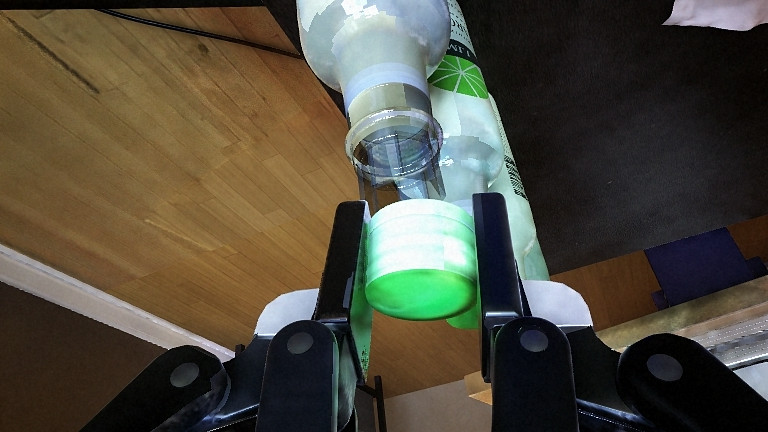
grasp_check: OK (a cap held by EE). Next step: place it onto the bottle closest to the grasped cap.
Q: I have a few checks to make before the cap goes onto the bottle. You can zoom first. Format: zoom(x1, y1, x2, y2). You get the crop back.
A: zoom(310, 100, 510, 300)
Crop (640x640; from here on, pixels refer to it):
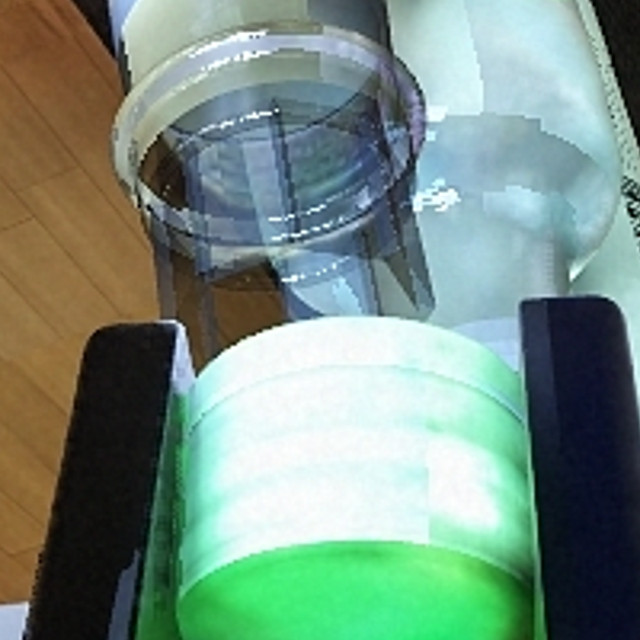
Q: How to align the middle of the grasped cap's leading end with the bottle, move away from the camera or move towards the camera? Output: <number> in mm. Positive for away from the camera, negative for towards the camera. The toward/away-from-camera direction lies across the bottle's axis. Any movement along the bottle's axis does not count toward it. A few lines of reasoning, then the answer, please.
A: Leading end at (356, 417), bottle at (299, 323)
Gap along the axis ≈ 7.4 mm
Pushed straight on, it lands at (342, 337)
Its miss has a component of 21.1 px away from the camera
Scale that way ≈ 7.73 px/mm
Offset = 21.1 / 7.73 = 2.7 mm
Answer: -2.7
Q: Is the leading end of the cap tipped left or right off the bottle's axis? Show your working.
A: Leading end at (356, 417)
10 mm back along its center line: (357, 536)
If it were straight, that would be at (378, 535)
The difference has a component of 20.3 px left
At about 14.21 px/mm, that's 20.3 / 14.21 = 1.4 mm
Its tail end leans asin(1.4 / 10) = 8° that way, so its leading end points right
Answer: Right
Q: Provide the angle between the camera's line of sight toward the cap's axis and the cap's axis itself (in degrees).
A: 57°
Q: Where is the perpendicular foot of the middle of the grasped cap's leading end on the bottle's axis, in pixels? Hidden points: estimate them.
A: (313, 404)
